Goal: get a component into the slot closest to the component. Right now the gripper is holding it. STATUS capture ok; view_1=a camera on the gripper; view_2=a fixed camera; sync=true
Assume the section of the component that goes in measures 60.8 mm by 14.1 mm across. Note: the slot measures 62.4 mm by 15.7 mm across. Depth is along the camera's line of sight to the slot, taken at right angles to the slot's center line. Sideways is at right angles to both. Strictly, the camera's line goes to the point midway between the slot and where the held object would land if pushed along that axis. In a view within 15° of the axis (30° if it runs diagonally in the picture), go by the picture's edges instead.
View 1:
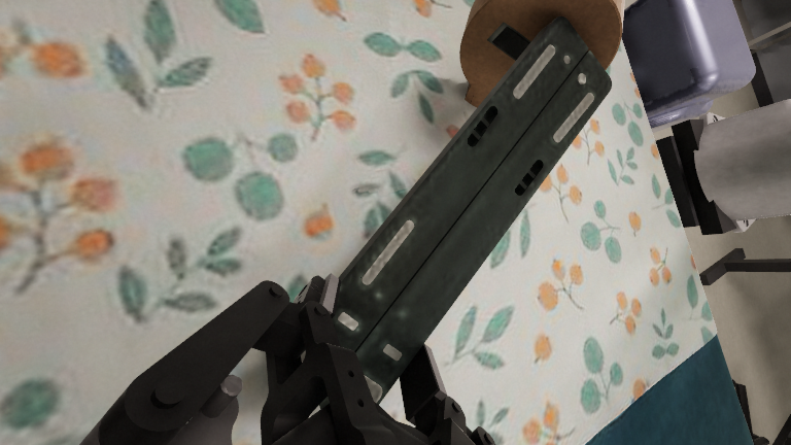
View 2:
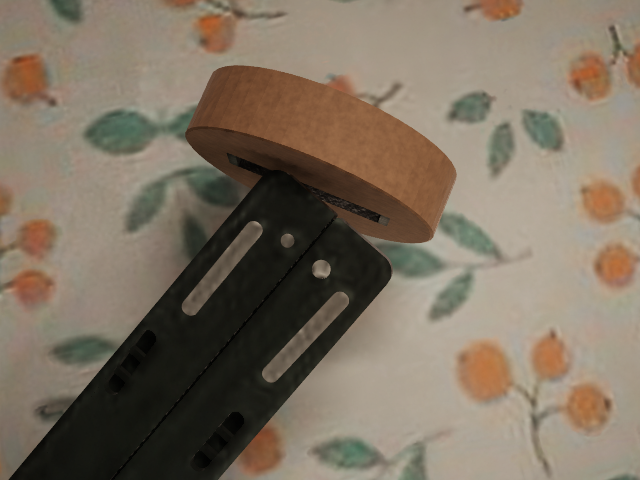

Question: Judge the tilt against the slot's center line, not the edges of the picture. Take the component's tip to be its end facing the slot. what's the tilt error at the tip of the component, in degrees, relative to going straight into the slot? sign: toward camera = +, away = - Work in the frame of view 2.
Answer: +15.0°
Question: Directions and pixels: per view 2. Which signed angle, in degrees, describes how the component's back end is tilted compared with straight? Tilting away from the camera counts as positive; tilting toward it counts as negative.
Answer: +15.0°
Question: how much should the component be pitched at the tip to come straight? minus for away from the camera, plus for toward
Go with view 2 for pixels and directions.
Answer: -15.0°
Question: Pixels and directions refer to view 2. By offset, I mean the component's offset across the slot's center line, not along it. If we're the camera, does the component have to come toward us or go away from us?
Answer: away from us
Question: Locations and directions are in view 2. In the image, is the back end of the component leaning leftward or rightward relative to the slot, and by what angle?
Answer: Leftward, 17.5°
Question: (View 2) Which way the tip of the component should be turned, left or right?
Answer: It should be turned to the left.
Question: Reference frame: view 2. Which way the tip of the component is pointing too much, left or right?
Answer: It points too much to the right.
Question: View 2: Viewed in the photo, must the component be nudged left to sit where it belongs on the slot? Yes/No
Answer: Yes
